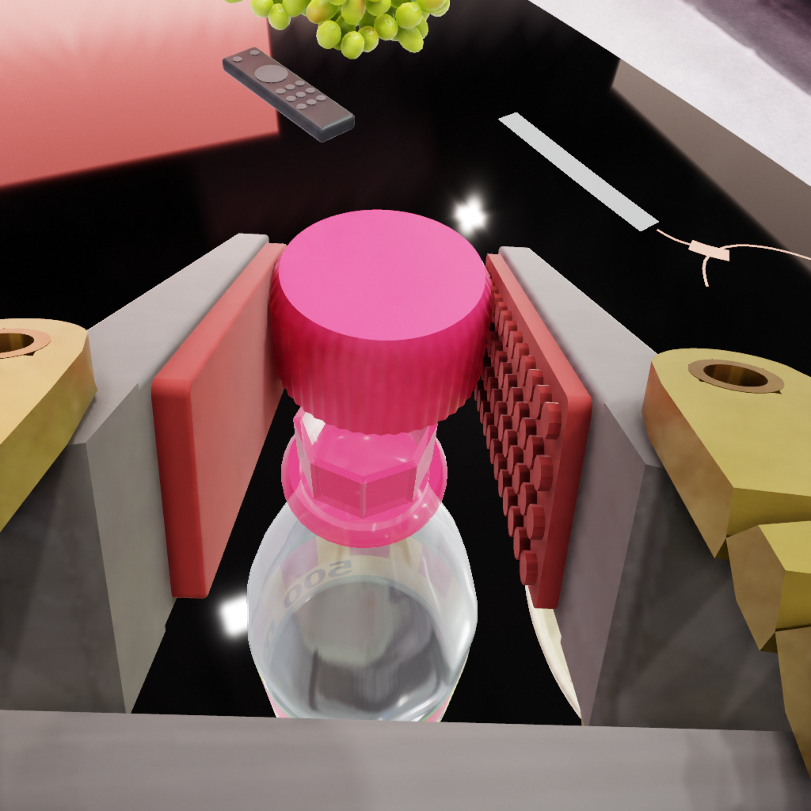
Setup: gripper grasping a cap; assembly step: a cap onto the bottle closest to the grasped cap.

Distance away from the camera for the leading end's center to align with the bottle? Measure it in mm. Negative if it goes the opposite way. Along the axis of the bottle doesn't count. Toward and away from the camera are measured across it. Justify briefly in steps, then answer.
Leading end at (379, 355), bottle at (365, 421)
Gap along the axis ≈ 21.0 mm
Pushed straight on, it lands at (376, 433)
Its miss has a component of 12.4 px nearer to the camera
Scale that way ≈ 4.78 px/mm
Offset = 12.4 / 4.78 = 2.6 mm
So: 2.6

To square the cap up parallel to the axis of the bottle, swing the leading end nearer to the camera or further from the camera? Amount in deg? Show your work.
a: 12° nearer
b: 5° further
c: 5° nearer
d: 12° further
If it were straight, the cap would be seen about 40° from end-on
It's seen about 45° from end-on
Its tail end leans 45 - 40 = 5° further from the camera, so its leading end points nearer to the camera
So: b

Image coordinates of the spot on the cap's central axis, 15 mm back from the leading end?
(382, 274)
